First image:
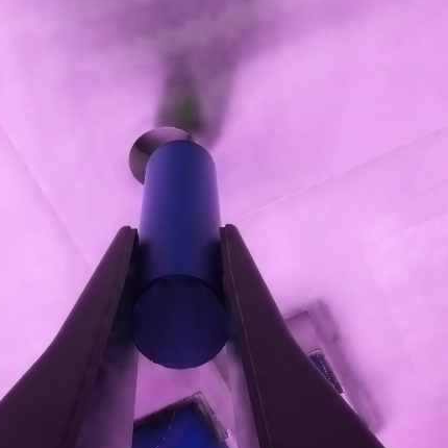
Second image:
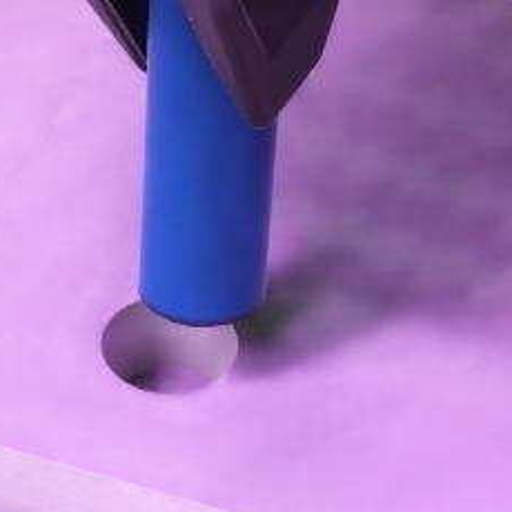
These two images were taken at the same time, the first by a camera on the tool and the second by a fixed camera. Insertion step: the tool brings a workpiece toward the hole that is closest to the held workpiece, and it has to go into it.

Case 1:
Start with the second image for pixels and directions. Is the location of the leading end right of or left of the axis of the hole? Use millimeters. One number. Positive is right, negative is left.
+4

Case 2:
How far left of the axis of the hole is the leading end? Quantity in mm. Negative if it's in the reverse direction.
-4

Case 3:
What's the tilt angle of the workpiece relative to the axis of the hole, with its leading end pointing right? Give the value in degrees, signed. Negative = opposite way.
-2

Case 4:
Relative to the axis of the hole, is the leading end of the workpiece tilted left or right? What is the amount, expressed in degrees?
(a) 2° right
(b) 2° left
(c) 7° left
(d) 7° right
b

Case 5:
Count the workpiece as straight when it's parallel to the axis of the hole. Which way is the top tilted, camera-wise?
Away from the camera.

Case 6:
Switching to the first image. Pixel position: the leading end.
[181, 172]

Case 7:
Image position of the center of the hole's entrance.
[164, 159]

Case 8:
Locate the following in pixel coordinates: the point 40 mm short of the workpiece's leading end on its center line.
[179, 284]

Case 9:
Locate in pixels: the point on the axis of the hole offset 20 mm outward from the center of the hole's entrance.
[172, 215]

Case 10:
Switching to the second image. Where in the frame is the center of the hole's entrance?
[169, 343]

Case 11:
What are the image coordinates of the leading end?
[201, 293]

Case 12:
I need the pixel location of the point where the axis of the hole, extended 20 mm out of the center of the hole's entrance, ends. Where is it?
[169, 229]

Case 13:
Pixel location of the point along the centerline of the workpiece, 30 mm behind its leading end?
[213, 84]

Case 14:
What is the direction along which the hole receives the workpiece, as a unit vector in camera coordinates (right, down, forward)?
[-0.01, 0.66, 0.75]

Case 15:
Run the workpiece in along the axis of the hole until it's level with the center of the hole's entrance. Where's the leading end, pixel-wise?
[200, 344]

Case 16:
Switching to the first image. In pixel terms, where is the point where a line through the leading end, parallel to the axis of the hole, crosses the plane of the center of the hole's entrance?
[177, 148]
